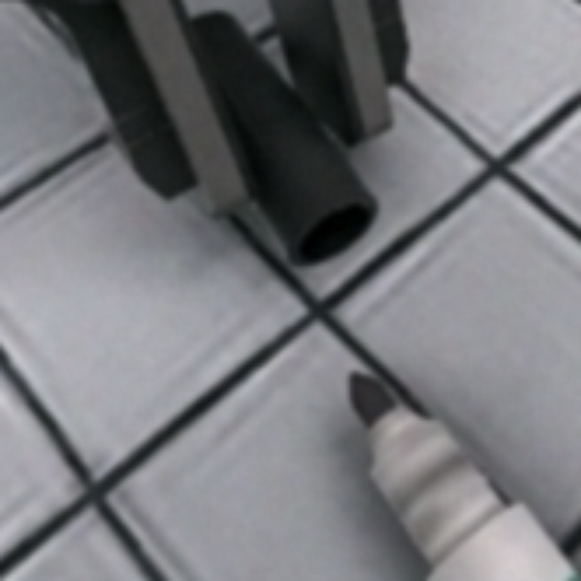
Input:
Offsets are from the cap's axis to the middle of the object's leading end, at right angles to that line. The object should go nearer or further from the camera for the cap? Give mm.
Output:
Further, 3 mm.

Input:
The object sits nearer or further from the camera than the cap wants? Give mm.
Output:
Nearer, 3 mm.

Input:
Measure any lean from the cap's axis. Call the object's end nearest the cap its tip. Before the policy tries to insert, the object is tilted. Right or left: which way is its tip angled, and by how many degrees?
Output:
Left, 3 degrees

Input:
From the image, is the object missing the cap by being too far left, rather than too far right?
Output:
Yes

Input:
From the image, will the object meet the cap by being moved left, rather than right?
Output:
No
